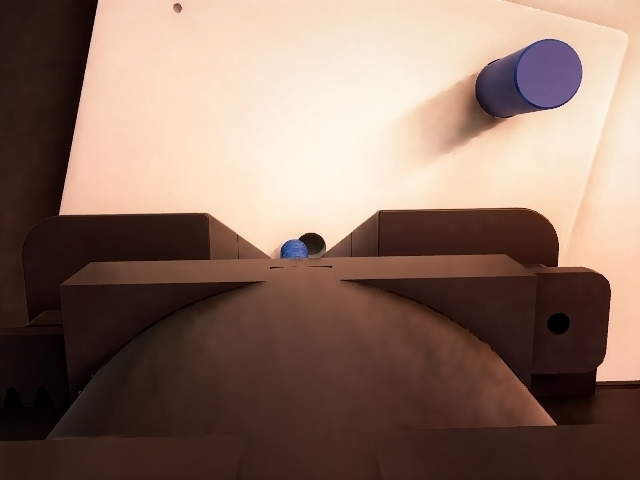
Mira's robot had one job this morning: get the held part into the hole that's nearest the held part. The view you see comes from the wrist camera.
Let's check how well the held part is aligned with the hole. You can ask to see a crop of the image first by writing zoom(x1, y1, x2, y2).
zoom(240, 190, 360, 310)
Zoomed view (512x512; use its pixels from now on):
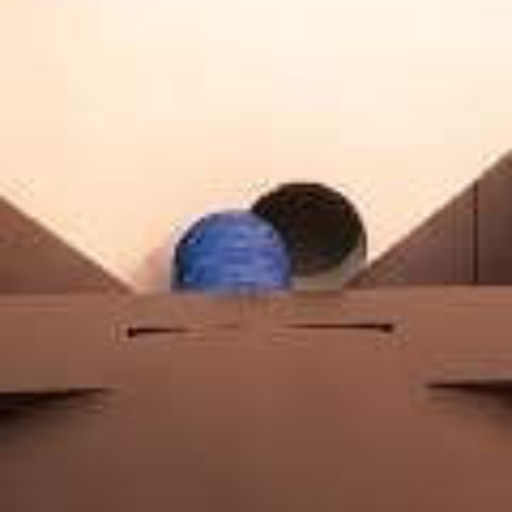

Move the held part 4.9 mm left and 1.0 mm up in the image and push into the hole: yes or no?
No. That move goes the wrong way. Swing the held part's back end 3° left and 11° up in the image, pivoting on its leading end. Move the held part 4.9 mm right and 1.0 mm up in the image. Then slide it straight in.
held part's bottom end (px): (230, 265)
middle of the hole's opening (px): (301, 246)
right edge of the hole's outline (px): (366, 246)
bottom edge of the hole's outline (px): (302, 310)
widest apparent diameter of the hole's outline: 128 px
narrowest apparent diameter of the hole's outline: 124 px
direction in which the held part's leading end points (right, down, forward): [-0.06, -0.33, 0.94]

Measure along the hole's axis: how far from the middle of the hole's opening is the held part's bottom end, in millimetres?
Unclear from nearly end-on: about 0 to 7 mm. A look from the side would help.
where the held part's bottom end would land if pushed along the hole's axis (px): (231, 260)
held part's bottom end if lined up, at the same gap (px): (301, 250)
